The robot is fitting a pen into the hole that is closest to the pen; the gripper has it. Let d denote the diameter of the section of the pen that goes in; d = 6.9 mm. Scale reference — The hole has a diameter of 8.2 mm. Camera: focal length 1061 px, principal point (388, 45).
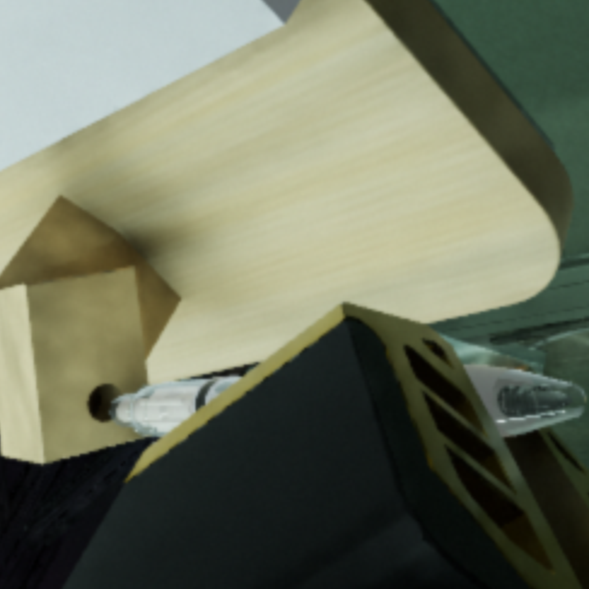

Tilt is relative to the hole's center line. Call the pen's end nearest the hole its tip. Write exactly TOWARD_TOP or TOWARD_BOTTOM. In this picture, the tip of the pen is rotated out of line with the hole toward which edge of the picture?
TOWARD_BOTTOM
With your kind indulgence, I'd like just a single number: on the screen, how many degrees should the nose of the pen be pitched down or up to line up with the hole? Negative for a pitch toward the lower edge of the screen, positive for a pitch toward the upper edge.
+2°
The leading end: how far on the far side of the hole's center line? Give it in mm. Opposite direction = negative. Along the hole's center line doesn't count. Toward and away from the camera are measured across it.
4
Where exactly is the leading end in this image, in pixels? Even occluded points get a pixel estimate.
(123, 410)
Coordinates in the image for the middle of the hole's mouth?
(105, 402)
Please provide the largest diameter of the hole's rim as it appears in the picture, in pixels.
39 px
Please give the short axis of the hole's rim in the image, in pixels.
35 px
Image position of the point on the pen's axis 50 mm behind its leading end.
(219, 407)
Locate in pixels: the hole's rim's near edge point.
(87, 401)
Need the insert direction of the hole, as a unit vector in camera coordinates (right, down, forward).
[-0.56, 0.25, 0.79]
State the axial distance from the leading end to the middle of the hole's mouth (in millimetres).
1 mm
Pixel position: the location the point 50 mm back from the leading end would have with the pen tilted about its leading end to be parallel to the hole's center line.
(219, 416)
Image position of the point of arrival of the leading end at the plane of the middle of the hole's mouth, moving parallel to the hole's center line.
(121, 410)
